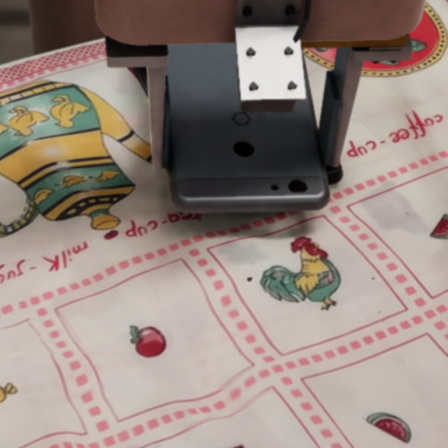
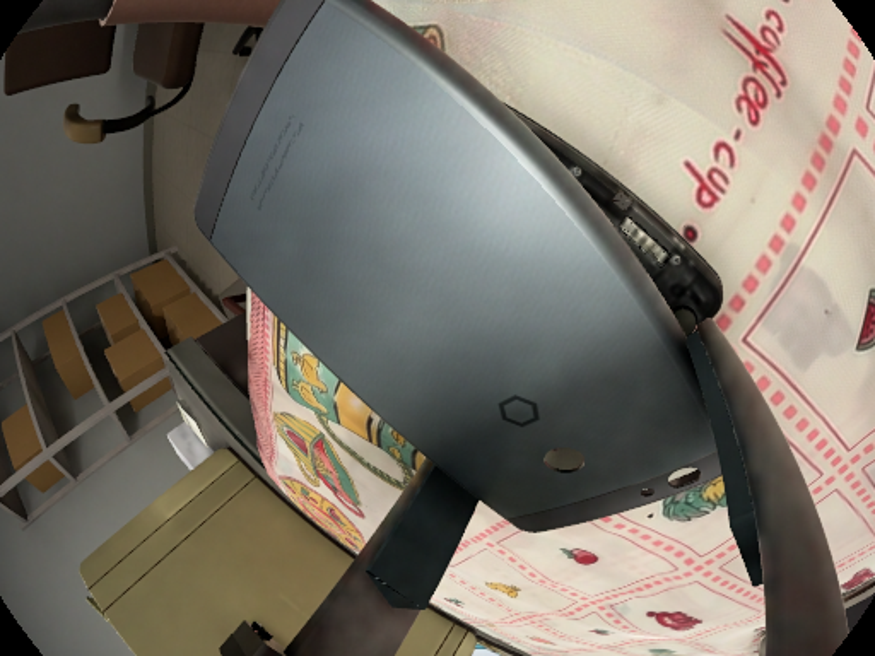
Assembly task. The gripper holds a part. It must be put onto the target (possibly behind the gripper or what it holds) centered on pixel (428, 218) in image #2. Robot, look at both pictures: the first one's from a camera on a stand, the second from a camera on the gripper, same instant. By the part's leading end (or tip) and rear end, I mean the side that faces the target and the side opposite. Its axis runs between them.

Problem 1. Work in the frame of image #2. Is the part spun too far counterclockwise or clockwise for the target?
Clockwise
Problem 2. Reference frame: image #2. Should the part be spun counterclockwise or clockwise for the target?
Counterclockwise
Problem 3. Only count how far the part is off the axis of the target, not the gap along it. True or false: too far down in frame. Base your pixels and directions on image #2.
True
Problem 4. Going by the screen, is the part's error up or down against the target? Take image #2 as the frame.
The error is down on the screen.
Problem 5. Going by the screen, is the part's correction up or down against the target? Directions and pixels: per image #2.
The correction is up on the screen.
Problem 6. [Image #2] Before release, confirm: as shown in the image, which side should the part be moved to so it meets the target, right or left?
Left
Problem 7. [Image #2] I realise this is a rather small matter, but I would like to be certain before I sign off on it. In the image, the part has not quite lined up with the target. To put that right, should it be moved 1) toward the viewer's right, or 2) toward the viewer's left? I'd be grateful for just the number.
2
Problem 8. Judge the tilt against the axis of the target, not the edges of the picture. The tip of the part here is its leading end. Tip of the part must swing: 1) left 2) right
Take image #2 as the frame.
2
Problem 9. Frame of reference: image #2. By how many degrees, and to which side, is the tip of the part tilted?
8.5° to the left
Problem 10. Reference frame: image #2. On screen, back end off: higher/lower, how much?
Lower, 3.8°
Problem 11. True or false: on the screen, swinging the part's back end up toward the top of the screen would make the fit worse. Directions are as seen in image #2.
False
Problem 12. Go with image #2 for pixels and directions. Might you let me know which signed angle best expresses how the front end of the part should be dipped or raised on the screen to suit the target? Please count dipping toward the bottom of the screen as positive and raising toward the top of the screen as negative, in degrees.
+3.8°
